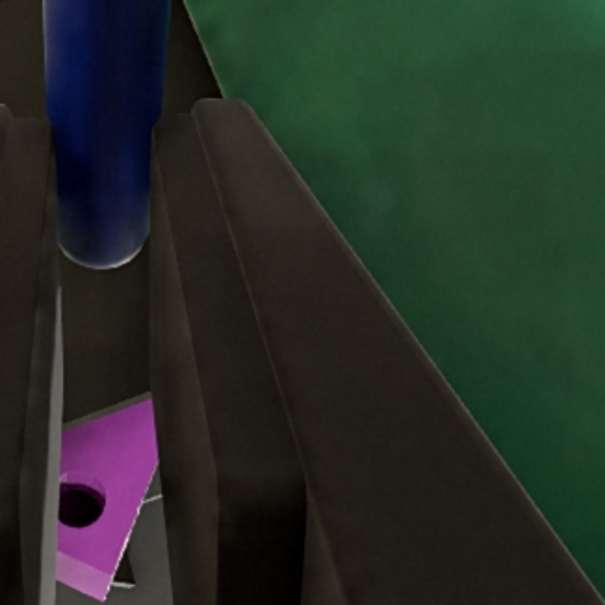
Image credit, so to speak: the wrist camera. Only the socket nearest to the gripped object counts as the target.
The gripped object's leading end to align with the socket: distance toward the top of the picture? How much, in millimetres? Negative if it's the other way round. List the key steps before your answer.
Leading end at (100, 239), socket at (77, 498)
Gap along the axis ≈ 116.8 mm
Pushed straight in, it lands at (74, 521)
Its miss has a component of 23.5 px toward the bottom of the picture
Scale that way ≈ 5.65 px/mm
Offset = 23.5 / 5.65 = 4.2 mm
Final answer: 4.2
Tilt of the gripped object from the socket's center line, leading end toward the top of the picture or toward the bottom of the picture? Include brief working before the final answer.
Leading end at (100, 239)
20 mm back along its center line: (105, 67)
If it were straight, that would be at (112, 105)
The difference has a component of 41.1 px toward the top of the picture
At about 12.23 px/mm, that's 41.1 / 12.23 = 3.4 mm
Its back end leans asin(3.4 / 20) = 10° that way, so its leading end points toward the bottom of the picture
Final answer: down
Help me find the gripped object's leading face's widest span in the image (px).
91 px
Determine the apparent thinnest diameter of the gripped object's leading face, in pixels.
73 px
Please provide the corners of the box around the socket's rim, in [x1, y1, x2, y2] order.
[49, 469, 106, 528]
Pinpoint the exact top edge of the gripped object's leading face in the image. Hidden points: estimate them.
(99, 203)
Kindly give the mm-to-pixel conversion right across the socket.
5.4
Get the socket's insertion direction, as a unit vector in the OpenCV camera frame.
[-0.04, 0.52, 0.85]
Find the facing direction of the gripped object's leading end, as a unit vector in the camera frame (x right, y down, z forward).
[-0.02, 0.66, 0.75]
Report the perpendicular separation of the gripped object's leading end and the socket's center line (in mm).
4.2 mm
